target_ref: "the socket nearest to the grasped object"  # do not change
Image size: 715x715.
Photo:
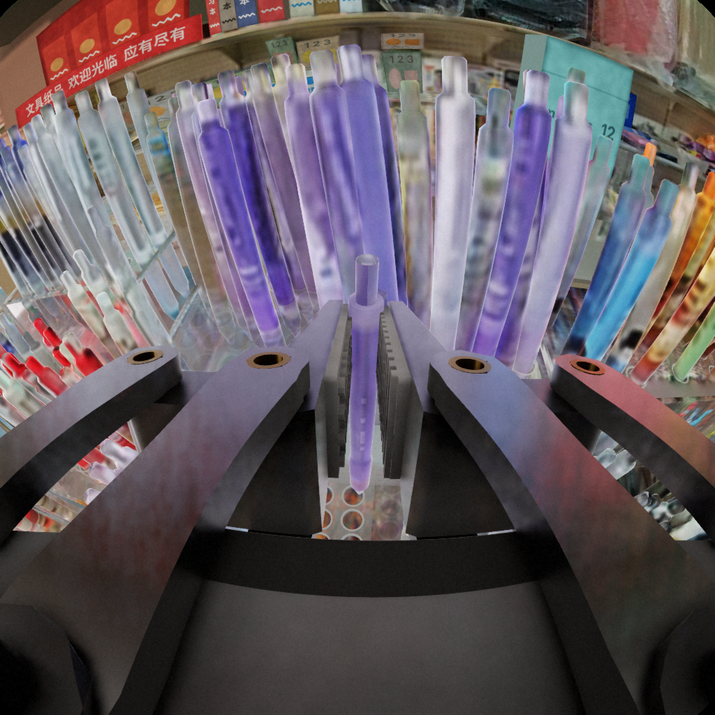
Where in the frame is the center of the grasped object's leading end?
(359, 493)
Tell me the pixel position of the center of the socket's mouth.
(353, 495)
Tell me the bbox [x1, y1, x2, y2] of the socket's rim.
[343, 486, 362, 504]
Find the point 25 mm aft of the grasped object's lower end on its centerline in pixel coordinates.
(359, 475)
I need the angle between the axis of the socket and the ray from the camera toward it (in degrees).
16°
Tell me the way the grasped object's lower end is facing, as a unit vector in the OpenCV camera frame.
[-0.01, 0.71, 0.70]
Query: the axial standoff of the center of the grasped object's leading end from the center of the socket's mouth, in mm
4.4 mm
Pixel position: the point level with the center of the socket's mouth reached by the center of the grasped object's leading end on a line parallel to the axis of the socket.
(359, 495)
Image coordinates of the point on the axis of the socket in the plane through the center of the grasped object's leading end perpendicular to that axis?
(352, 493)
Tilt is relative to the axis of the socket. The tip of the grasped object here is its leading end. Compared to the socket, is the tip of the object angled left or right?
Left.
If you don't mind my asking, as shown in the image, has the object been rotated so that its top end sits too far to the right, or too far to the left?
Its top end sits 5° too far to the right.
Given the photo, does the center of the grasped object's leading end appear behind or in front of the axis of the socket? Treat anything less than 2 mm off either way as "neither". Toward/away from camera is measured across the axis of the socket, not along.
neither
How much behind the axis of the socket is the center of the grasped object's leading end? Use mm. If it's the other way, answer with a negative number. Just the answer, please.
-0.7
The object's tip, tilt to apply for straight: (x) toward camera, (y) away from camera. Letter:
y
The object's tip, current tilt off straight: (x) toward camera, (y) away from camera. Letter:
x
